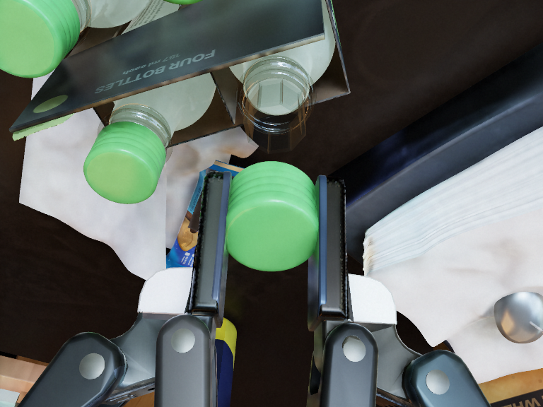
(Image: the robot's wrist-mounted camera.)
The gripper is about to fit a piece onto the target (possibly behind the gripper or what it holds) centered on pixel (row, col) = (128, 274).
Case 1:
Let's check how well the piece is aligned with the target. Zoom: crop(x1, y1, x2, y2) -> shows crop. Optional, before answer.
crop(160, 70, 420, 330)
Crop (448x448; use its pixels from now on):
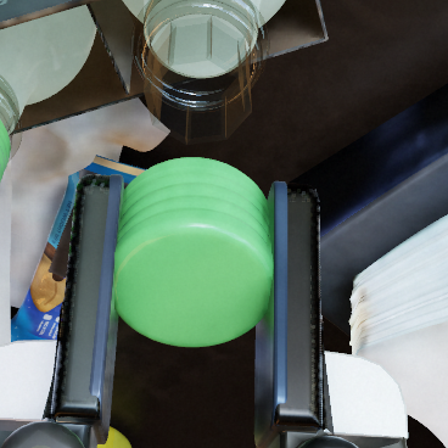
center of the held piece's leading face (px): (192, 219)
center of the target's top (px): (197, 101)
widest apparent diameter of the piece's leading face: 156 px
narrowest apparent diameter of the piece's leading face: 123 px
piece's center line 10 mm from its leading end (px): (191, 258)
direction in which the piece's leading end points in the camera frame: [0.01, -0.62, 0.78]
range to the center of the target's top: 15.6 cm
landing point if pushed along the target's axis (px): (197, 121)
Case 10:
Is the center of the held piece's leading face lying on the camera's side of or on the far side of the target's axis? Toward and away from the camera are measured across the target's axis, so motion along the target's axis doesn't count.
far side
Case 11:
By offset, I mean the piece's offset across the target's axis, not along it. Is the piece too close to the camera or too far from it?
Too far
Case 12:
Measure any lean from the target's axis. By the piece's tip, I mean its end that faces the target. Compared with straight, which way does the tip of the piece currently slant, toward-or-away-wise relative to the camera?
Away from the camera
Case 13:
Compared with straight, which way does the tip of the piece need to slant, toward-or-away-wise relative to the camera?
Toward the camera
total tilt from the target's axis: 3.5 deg
